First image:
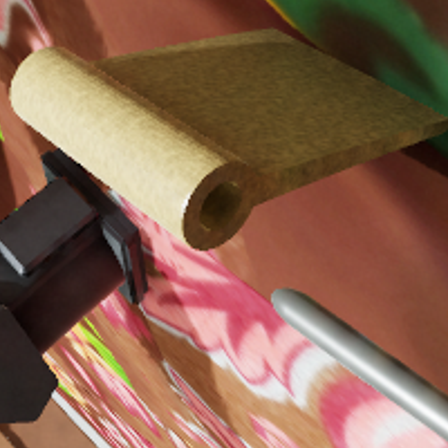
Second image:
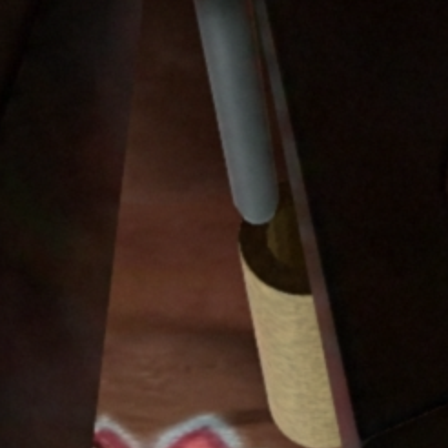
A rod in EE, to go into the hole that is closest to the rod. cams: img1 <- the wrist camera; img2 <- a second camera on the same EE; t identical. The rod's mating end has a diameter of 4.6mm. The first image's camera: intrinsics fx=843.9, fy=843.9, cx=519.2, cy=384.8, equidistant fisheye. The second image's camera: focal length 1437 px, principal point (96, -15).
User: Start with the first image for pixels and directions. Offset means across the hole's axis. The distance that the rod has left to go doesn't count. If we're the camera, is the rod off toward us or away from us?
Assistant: toward us
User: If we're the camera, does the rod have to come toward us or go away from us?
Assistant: away from us
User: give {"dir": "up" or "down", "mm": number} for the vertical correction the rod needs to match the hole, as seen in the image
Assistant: {"dir": "up", "mm": 5.4}
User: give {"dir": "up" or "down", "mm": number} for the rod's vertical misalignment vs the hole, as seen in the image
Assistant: {"dir": "down", "mm": 5.4}
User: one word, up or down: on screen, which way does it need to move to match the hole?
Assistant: up
